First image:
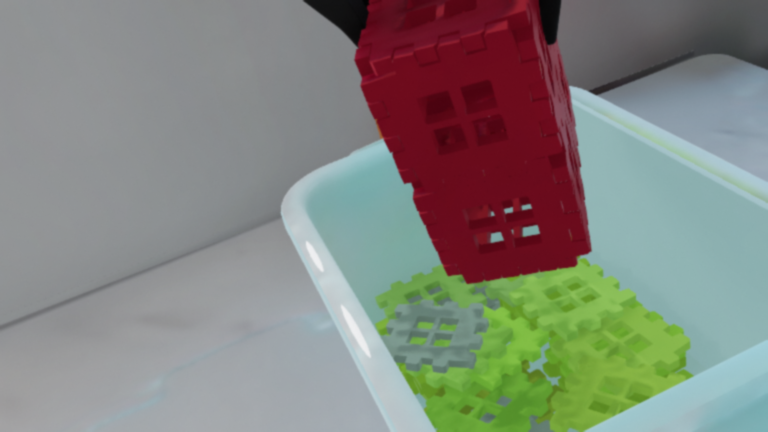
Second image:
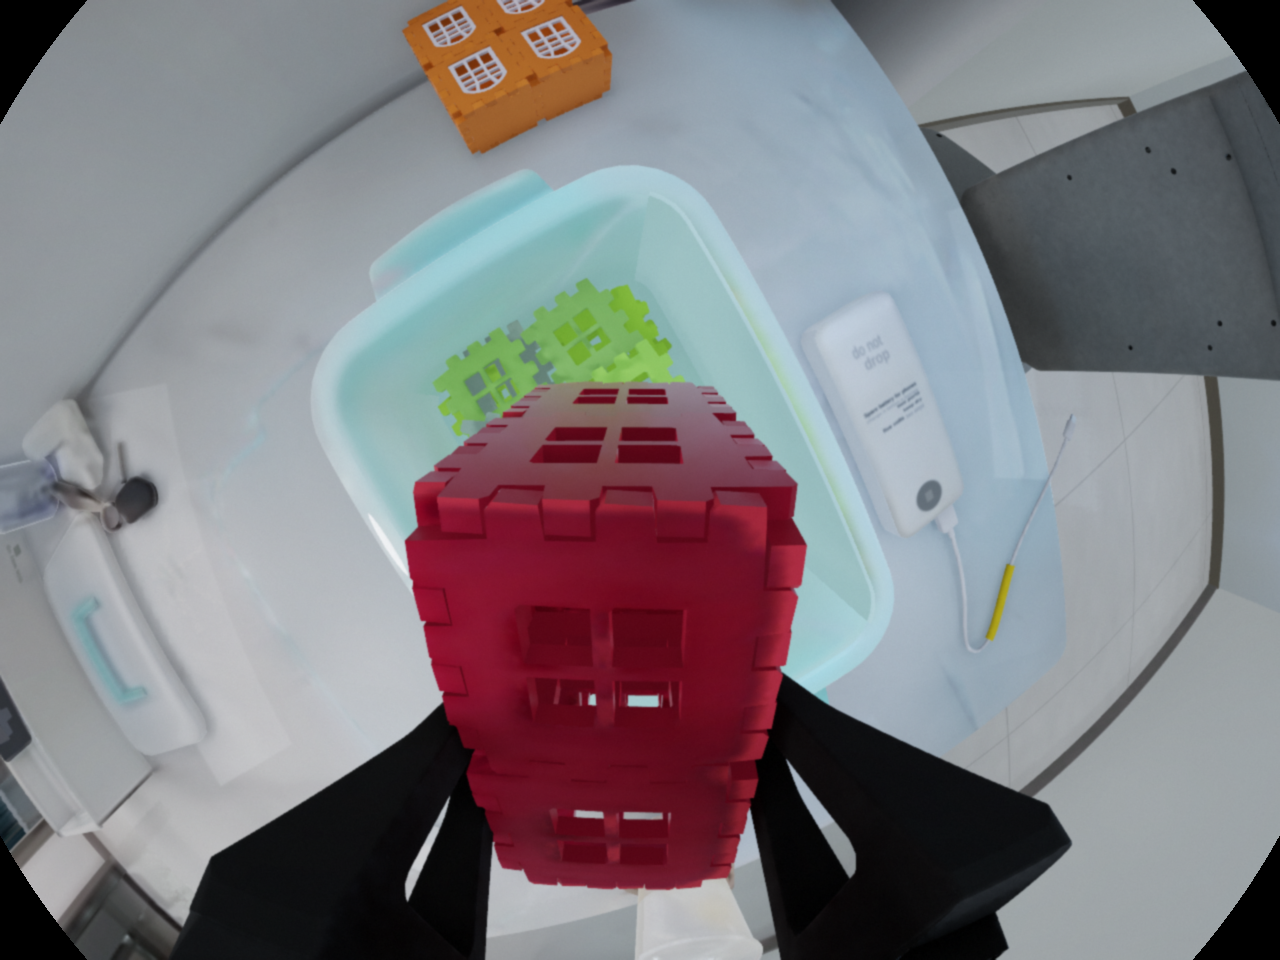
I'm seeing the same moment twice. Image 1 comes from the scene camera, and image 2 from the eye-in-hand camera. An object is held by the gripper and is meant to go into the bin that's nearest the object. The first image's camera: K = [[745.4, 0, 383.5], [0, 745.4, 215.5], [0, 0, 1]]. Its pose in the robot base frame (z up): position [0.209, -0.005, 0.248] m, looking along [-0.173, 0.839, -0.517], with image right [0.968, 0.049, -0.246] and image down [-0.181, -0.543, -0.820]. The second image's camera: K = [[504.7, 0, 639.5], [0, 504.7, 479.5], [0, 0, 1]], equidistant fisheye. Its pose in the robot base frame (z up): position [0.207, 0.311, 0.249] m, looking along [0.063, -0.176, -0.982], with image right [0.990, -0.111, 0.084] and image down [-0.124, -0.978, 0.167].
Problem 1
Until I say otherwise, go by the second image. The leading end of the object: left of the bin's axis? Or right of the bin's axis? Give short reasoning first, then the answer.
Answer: Leading end at [626, 529], bin at [619, 518]
Gap along the axis ≈ 16.5 mm
Pushed straight in, it lands at [623, 517]
Its miss has a component of 3.9 px right
Scale that way ≈ 2.68 px/mm
Offset = 3.9 / 2.68 = 1.5 mm
Answer: right
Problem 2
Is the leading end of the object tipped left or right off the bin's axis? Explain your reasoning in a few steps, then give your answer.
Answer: Leading end at [626, 529]
50 mm back along its center line: [619, 612]
If it were straight, that would be at [637, 582]
The difference has a component of 18.0 px left
At about 4.02 px/mm, that's 18.0 / 4.02 = 4.5 mm
Its rear end leans asin(4.5 / 50) = 5° that way, so its leading end points right
Answer: right
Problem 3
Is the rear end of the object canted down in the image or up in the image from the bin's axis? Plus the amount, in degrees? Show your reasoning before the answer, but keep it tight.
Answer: Leading end at [626, 529]
50 mm back along its center line: [619, 612]
If it were straight, that would be at [637, 582]
The difference has a component of 30.6 px down in the image
At about 3.67 px/mm, that's 30.6 / 3.67 = 8.3 mm
Its rear end leans asin(8.3 / 50) = 10° that way, so its leading end points up in the image
Answer: 10° down
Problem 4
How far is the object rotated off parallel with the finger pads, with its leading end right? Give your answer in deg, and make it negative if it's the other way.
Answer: 5
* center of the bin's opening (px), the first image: [520, 219]
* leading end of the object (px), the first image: [517, 186]
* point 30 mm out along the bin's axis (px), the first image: [509, 159]
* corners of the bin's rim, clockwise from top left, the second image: [309, 380], [658, 165], [890, 627], [593, 790]
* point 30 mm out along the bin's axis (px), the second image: [623, 541]
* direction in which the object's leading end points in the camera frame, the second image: [0.01, -0.33, 0.94]
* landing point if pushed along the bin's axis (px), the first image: [523, 218]
